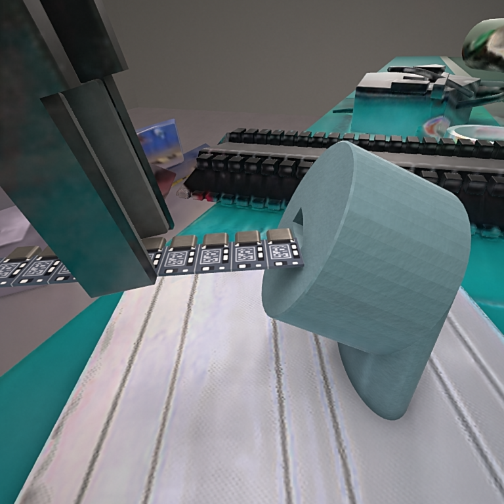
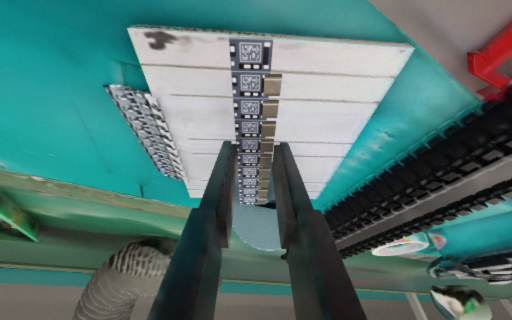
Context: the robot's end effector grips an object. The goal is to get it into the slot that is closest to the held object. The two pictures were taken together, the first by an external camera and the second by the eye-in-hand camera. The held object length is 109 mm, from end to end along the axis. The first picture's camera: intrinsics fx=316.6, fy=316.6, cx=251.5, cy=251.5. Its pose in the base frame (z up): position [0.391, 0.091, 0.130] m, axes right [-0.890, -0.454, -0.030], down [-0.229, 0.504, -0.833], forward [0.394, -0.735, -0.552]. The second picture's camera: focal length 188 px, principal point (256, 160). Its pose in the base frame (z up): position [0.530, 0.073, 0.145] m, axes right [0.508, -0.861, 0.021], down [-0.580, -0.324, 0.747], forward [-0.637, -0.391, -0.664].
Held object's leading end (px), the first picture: (299, 247)
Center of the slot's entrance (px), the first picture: (299, 228)
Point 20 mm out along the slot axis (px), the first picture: (247, 207)
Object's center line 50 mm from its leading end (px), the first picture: (143, 259)
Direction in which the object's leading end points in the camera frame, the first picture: [1.00, -0.08, 0.01]
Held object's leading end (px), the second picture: (252, 204)
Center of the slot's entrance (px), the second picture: (269, 204)
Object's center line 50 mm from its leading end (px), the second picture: (253, 158)
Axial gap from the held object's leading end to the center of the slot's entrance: 1 mm
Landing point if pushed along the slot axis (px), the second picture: (252, 204)
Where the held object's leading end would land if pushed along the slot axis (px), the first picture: (302, 248)
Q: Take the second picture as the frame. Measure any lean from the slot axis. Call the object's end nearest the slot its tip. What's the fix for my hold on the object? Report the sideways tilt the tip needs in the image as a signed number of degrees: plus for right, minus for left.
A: -5.0°
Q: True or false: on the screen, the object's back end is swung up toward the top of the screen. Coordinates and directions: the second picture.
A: True
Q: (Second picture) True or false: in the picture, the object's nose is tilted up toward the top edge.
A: False
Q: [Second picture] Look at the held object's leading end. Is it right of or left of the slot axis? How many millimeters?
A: Left, 13 mm
